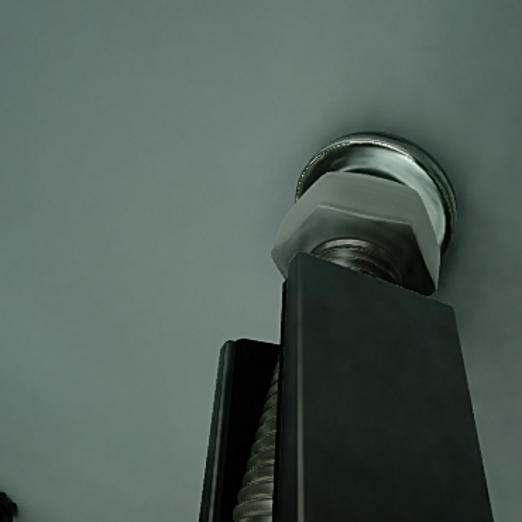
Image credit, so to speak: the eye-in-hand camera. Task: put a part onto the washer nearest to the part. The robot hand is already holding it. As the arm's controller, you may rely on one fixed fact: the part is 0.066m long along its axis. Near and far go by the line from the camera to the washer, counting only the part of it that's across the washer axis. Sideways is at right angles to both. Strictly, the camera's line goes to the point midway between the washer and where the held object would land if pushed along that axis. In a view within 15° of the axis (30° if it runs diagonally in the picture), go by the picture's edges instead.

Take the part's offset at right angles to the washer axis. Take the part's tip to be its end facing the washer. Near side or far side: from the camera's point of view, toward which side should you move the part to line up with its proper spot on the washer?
Far side
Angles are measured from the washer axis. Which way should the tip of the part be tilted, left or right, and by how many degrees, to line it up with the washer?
Right, 11 degrees
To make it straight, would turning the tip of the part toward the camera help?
No
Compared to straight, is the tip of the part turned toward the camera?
Yes
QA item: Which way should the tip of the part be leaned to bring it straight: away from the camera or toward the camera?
The tip should be leaned 4° away from the camera.
